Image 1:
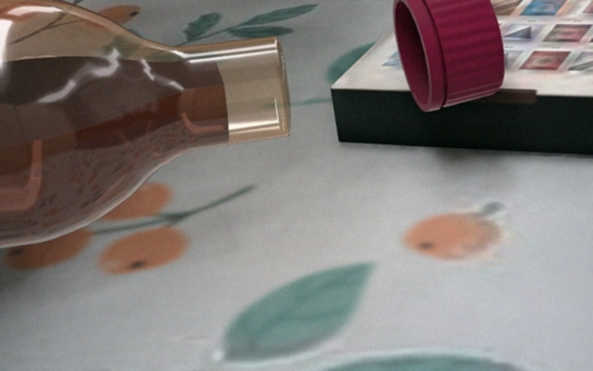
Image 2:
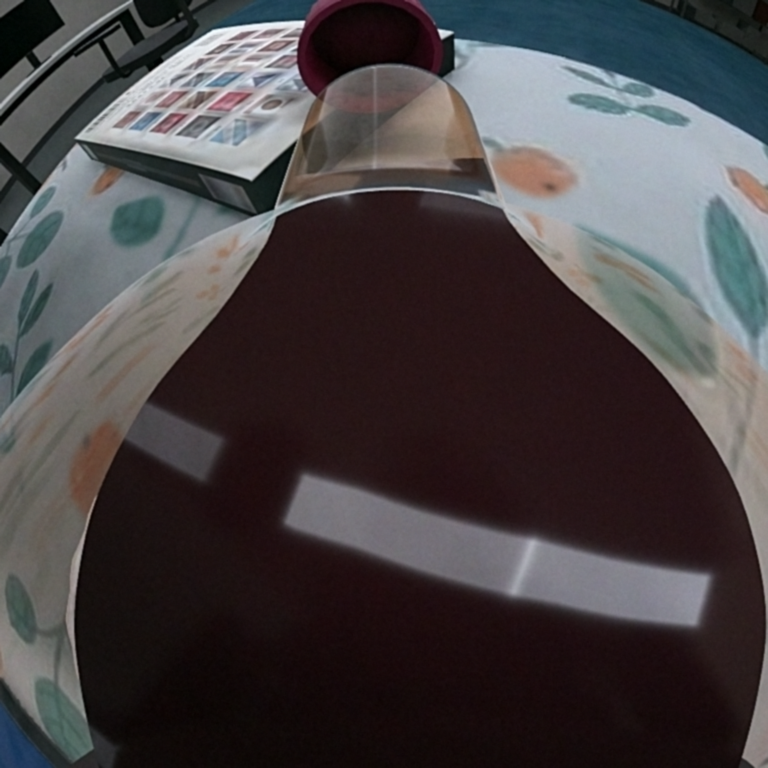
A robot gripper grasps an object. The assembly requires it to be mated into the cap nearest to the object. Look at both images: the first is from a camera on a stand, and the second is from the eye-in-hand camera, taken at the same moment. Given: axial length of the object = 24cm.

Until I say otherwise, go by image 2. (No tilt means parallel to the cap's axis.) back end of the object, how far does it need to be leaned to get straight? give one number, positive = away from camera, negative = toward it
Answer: +6°

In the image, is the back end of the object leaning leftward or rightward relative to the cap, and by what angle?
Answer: Leftward, 4°

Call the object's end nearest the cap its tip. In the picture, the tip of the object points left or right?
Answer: right
